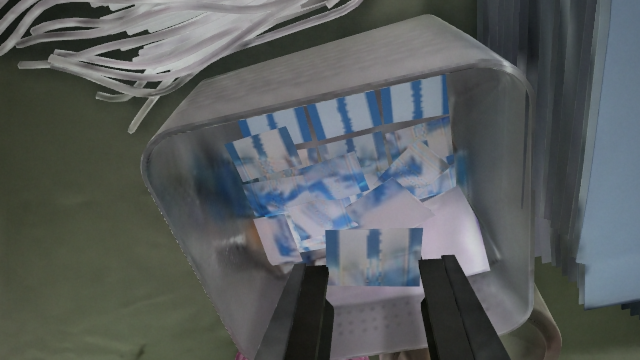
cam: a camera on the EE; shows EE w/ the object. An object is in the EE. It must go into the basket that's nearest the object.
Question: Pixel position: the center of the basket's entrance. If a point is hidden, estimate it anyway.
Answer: (358, 251)

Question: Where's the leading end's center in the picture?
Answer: (372, 254)

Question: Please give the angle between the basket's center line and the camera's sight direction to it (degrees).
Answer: 44 degrees

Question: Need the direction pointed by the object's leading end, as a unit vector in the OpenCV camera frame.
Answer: [0.02, -0.43, 0.90]

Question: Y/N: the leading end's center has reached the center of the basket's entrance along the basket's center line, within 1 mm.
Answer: No

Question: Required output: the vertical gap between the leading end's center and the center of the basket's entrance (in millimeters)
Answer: 20.7 mm

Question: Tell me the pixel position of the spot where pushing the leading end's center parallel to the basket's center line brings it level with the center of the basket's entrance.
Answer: (367, 214)

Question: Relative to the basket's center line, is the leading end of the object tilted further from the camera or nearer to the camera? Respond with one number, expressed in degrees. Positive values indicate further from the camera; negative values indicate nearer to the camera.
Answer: 10

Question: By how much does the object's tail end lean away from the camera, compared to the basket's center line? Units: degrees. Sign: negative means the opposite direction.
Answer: -10

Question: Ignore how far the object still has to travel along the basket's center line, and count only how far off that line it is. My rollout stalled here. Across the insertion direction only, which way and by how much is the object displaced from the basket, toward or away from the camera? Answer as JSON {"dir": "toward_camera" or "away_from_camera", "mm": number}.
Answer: {"dir": "toward_camera", "mm": 17.9}
